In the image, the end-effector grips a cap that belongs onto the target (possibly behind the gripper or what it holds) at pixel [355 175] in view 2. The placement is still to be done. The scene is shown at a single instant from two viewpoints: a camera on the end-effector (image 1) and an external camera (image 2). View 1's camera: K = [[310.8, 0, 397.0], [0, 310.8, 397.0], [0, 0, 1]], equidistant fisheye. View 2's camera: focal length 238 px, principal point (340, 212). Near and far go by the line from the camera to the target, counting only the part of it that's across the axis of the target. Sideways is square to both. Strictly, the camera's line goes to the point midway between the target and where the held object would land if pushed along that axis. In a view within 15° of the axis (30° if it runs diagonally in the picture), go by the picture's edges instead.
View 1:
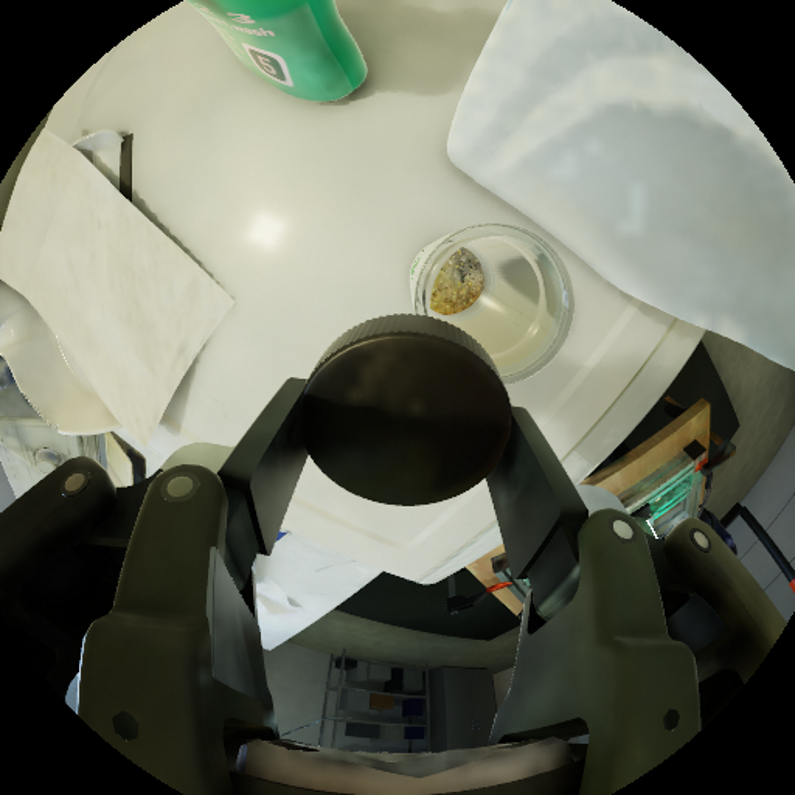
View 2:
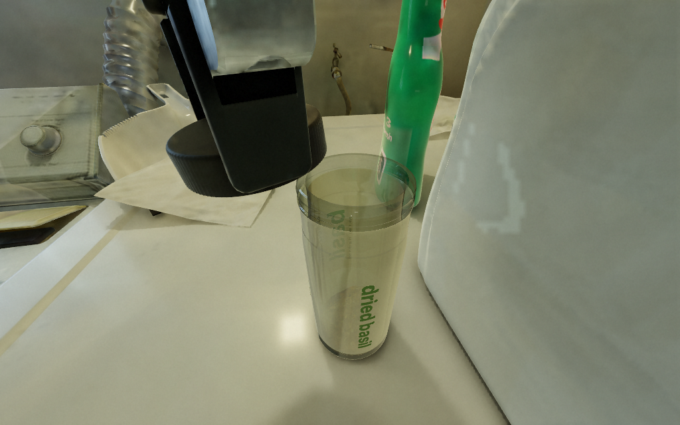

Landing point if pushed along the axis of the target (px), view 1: (405, 396)
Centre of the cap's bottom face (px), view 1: (405, 407)
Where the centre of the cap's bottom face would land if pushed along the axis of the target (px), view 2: (262, 174)
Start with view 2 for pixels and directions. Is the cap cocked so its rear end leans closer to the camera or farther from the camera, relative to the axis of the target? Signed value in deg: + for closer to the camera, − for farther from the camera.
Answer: +1
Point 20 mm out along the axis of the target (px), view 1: (530, 326)
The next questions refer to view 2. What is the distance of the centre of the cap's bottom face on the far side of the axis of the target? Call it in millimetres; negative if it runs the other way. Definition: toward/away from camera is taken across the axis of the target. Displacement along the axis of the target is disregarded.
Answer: +7.8
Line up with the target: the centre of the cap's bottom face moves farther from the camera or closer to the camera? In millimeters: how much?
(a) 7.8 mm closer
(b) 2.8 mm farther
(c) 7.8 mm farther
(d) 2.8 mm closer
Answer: a
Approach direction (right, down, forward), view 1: [0.02, -0.44, 0.90]
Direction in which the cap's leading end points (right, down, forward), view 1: [0.05, -0.52, 0.85]
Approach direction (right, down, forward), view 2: [0.02, 0.80, 0.60]
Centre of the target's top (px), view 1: (502, 308)
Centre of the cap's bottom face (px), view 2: (258, 157)
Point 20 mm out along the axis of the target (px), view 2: (356, 121)
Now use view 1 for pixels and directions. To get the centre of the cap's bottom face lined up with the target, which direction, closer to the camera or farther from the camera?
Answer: Closer
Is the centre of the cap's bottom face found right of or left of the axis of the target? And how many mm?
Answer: Left, 34.2 mm
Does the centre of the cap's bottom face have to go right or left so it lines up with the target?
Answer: Right
